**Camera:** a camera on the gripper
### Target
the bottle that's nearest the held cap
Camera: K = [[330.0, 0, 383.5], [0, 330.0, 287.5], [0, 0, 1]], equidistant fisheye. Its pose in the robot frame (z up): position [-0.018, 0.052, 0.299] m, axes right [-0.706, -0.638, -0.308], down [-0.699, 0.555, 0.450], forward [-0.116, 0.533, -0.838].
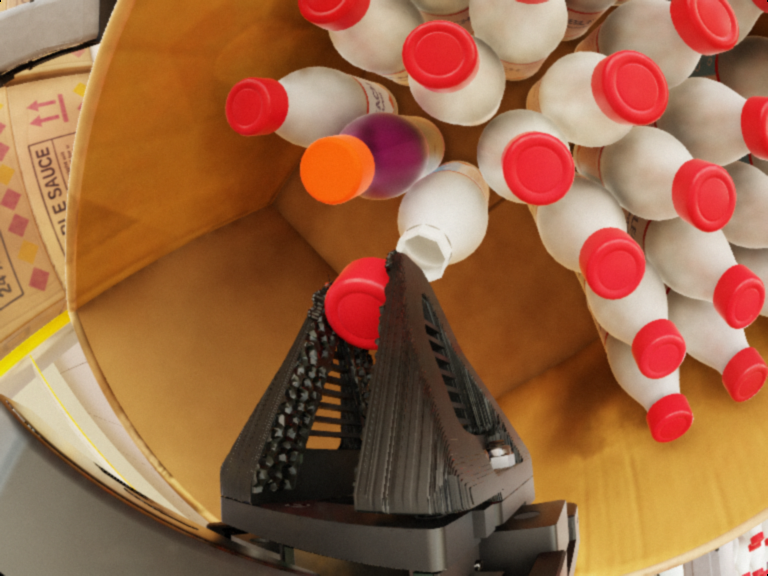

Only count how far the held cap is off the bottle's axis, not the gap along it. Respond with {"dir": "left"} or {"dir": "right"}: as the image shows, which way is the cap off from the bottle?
{"dir": "left"}
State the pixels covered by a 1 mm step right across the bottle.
2.3
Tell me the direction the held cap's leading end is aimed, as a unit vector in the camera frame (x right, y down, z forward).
[0.28, -0.49, 0.83]
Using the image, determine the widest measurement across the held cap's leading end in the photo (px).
83 px
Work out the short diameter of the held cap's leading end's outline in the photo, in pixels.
67 px
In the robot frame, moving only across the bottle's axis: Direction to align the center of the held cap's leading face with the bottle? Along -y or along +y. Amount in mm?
-y, 8.4 mm
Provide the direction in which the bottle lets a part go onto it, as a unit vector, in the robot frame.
[0.00, 0.00, -1.00]
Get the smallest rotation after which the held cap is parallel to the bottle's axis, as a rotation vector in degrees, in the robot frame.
[1, 3, 0]
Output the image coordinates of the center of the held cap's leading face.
[376, 295]
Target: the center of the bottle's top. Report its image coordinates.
[420, 258]
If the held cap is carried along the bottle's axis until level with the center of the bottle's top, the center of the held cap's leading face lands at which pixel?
[399, 262]
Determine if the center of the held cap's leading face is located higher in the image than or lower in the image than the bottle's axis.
lower
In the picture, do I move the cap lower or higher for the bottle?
Move it higher in the picture.
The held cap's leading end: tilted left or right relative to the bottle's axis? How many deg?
left, 2°
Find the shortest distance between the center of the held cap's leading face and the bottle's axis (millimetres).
9.7 mm
